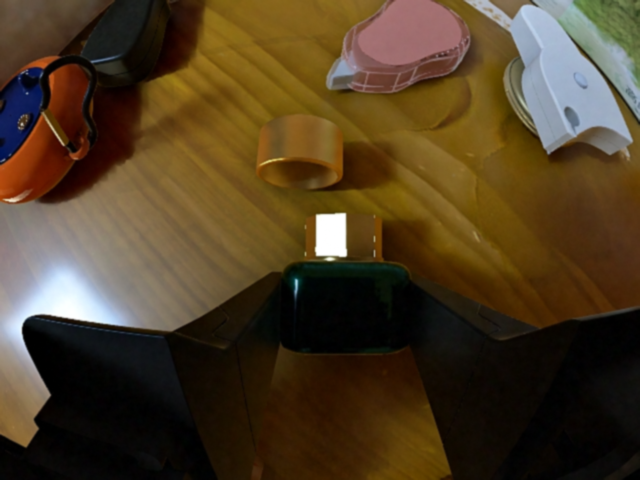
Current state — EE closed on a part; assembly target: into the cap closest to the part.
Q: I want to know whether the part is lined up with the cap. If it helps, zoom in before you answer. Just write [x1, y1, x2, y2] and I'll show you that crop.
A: [210, 80, 530, 400]
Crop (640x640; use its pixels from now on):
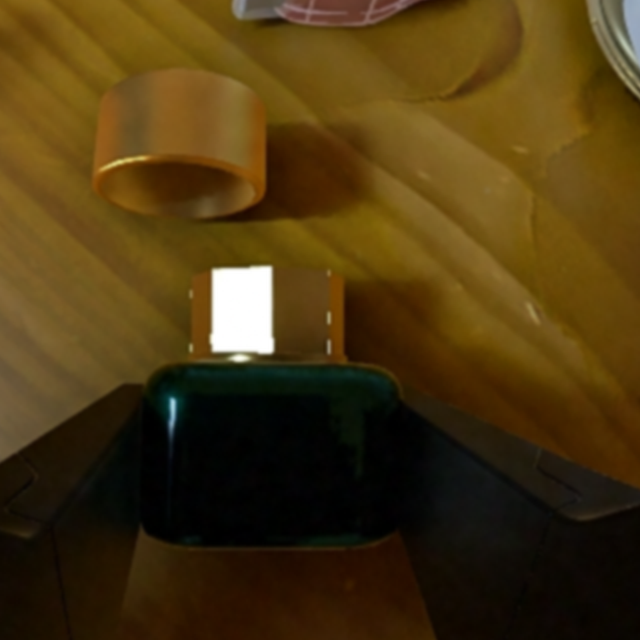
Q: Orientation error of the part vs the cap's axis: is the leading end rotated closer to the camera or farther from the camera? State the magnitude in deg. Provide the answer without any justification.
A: closer, 5°
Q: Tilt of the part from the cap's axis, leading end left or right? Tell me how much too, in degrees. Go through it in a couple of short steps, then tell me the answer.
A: Leading end at [268, 274]
30 mm back along its center line: [265, 453]
If it were straight, that would be at [264, 455]
The difference has a component of 2.0 px right
At about 6.06 px/mm, that's 2.0 / 6.06 = 0.3 mm
Its back end leans asin(0.3 / 30) = 1° that way, so its leading end points left
Final answer: left, 1°
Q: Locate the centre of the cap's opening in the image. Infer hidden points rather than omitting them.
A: [178, 192]
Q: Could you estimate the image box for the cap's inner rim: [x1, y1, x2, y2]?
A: [102, 162, 254, 217]
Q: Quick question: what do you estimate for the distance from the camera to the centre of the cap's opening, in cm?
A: 11.6 cm
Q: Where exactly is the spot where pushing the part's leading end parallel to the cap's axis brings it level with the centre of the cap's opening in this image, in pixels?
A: [268, 193]
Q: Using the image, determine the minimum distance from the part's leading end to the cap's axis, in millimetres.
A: 15.9 mm
